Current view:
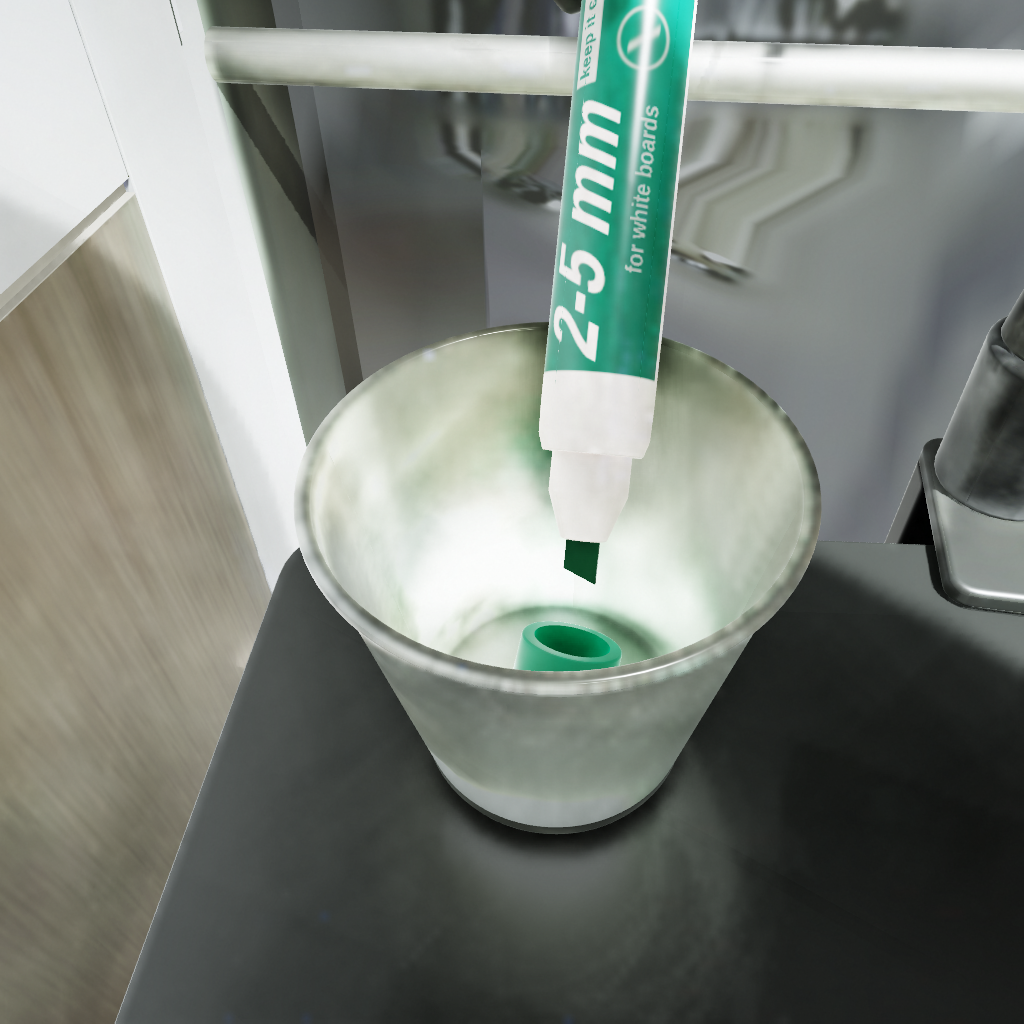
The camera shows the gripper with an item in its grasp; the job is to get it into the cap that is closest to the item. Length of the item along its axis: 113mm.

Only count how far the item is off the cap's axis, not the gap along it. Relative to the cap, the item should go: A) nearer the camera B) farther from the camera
B
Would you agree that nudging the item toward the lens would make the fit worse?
Yes
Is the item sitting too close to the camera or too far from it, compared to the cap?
Too close
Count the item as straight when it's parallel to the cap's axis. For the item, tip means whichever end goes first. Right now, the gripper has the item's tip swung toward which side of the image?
Right
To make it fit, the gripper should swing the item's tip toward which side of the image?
Left
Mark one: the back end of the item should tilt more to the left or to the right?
right
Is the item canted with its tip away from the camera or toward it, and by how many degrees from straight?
Tip toward the camera, 9°
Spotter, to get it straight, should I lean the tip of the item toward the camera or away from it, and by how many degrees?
Away from the camera, 9°
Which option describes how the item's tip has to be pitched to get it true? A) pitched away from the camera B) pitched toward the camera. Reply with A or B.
A
